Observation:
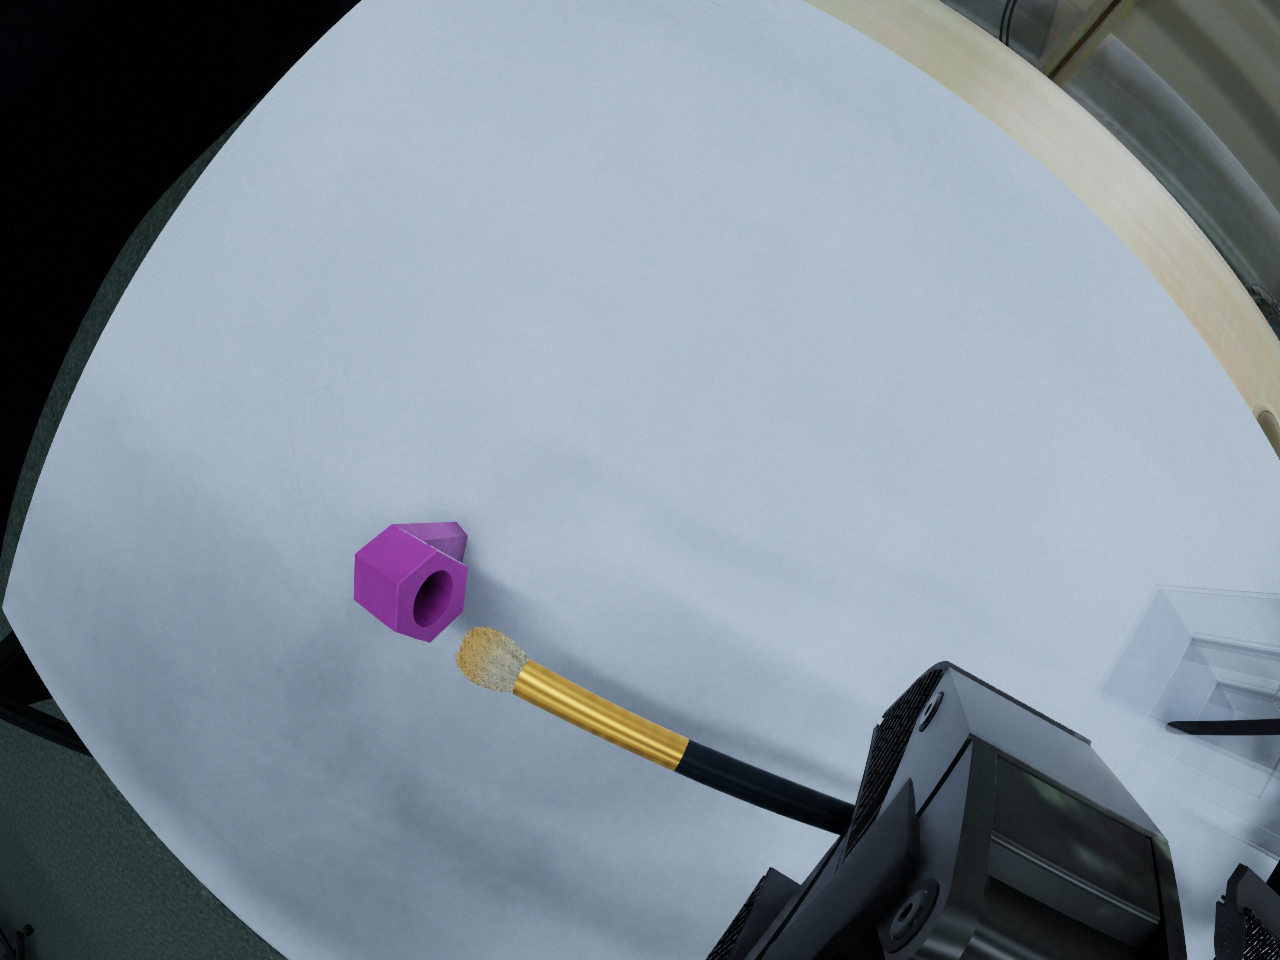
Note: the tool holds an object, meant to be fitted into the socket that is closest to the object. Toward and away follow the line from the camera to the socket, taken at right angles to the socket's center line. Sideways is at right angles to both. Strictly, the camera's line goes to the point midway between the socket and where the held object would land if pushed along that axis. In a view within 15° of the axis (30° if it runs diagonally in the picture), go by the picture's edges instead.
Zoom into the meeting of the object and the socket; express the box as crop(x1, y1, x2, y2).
crop(380, 460, 720, 800)
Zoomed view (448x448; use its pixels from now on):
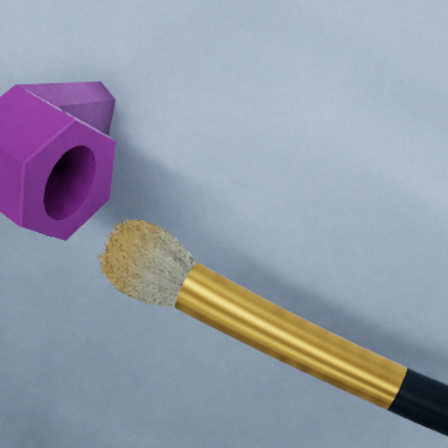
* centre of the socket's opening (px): (70, 183)
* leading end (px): (105, 238)
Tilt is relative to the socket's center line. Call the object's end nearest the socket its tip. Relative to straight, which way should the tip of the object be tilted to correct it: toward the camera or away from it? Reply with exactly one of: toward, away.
away
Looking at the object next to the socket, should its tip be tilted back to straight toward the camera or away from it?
Its tip should be tilted back away from the camera.
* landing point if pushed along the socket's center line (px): (56, 205)
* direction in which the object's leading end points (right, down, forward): [-0.90, -0.40, 0.17]
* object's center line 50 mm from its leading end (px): (386, 382)
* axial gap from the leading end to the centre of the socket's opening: 13.0 mm
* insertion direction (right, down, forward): [-0.84, -0.28, 0.47]
